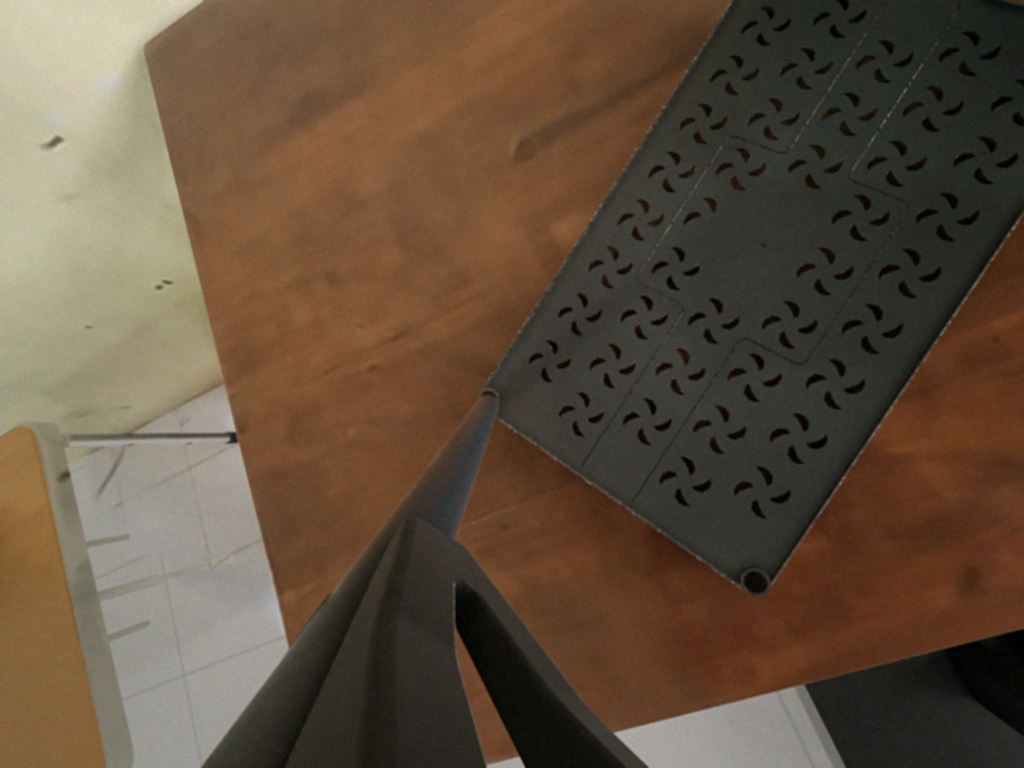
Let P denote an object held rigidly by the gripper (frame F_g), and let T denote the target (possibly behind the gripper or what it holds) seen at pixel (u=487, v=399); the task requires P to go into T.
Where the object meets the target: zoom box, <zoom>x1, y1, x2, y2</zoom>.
<zoom>430, 340, 530, 440</zoom>
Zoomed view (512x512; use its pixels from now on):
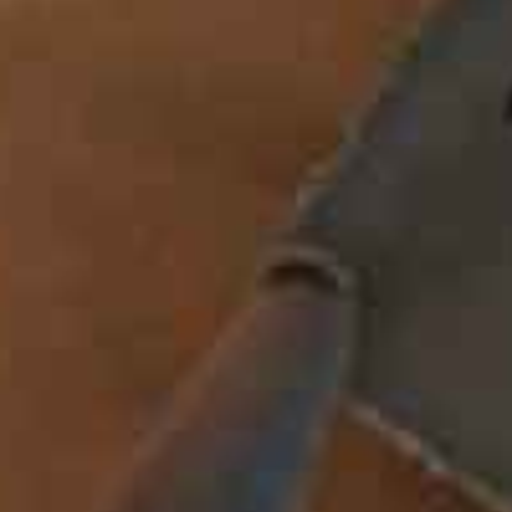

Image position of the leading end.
(301, 325)

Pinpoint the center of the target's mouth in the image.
(294, 303)

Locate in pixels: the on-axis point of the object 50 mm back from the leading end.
(270, 385)

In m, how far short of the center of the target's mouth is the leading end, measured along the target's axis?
0.0080 m

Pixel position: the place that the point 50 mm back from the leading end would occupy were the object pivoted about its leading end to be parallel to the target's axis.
(171, 289)

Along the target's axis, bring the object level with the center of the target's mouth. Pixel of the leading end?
(318, 330)

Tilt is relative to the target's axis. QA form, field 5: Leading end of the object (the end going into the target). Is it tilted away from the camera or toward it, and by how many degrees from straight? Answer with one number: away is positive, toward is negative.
17°

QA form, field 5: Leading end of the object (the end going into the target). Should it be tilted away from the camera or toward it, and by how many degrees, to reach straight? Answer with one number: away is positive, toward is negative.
-17°

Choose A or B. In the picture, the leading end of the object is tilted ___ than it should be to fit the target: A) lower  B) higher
B

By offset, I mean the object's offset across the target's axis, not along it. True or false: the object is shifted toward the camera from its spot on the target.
True
